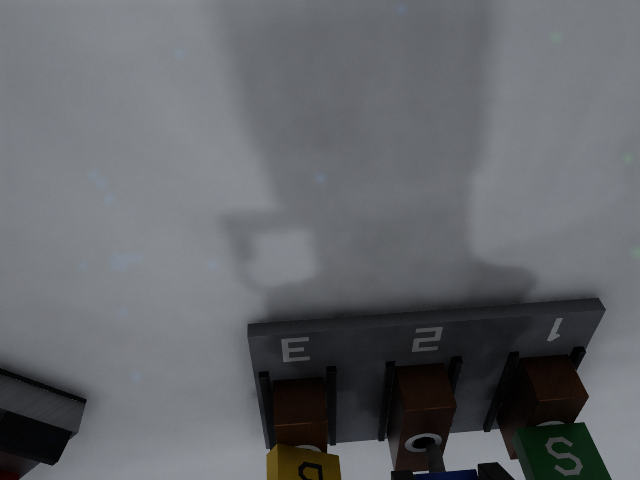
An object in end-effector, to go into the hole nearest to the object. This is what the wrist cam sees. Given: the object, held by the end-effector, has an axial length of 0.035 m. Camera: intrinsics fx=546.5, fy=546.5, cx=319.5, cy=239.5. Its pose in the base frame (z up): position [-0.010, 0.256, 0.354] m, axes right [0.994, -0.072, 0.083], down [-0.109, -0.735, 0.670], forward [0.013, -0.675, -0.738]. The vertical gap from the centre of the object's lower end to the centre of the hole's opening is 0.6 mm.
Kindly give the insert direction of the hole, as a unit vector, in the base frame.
[0.00, 0.00, -1.00]
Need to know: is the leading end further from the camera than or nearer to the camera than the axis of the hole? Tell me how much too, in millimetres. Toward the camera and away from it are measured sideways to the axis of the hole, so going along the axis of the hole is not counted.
further, 1.8 mm
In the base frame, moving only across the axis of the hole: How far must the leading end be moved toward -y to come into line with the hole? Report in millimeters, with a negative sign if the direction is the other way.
-1.3
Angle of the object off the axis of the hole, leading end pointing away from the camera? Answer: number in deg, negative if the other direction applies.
-7.5
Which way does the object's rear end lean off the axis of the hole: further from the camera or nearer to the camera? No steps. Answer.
further
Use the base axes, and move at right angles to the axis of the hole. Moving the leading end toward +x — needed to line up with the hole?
no
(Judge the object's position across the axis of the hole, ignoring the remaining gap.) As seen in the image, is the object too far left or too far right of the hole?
Too far right
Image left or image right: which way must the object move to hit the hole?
Image left
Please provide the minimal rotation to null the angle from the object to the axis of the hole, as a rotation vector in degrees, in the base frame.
[-8, 1, 0]
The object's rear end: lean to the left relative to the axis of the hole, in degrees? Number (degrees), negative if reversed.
2.0
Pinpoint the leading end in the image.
(431, 445)
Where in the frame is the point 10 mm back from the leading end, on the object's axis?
(437, 472)
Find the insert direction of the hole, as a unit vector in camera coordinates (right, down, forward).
[-0.08, -0.67, 0.74]
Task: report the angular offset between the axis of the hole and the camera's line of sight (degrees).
64.1°
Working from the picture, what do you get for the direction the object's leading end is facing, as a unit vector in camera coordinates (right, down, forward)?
[-0.08, -0.76, 0.64]
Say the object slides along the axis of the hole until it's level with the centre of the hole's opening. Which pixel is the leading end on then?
(431, 443)
